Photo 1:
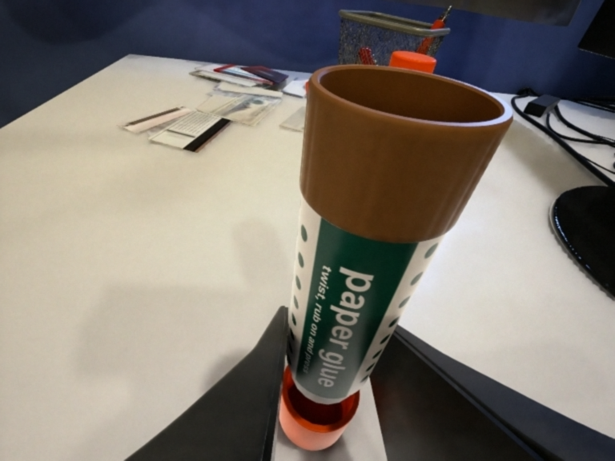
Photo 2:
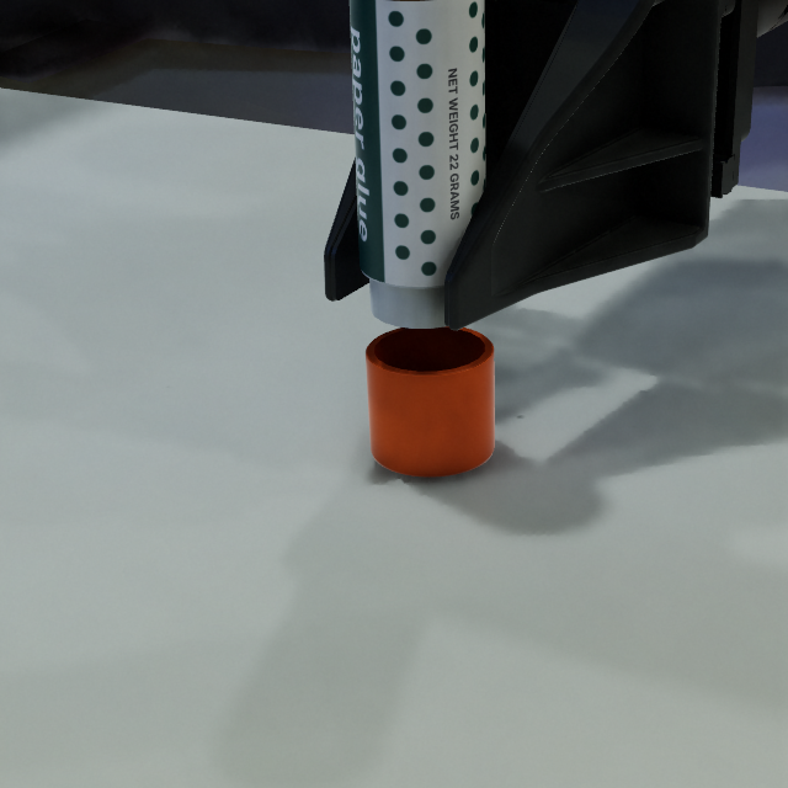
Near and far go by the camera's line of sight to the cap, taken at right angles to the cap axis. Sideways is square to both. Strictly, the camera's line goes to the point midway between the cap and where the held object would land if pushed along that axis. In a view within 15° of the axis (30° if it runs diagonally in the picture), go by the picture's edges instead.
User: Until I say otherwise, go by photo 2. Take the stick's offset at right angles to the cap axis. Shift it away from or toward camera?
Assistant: Away

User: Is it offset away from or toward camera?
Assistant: Toward

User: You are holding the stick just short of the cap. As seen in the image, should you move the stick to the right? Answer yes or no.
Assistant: Yes

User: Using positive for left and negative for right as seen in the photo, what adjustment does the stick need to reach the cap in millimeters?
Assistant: -1 mm

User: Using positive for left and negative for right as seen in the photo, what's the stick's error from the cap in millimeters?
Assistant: +1 mm
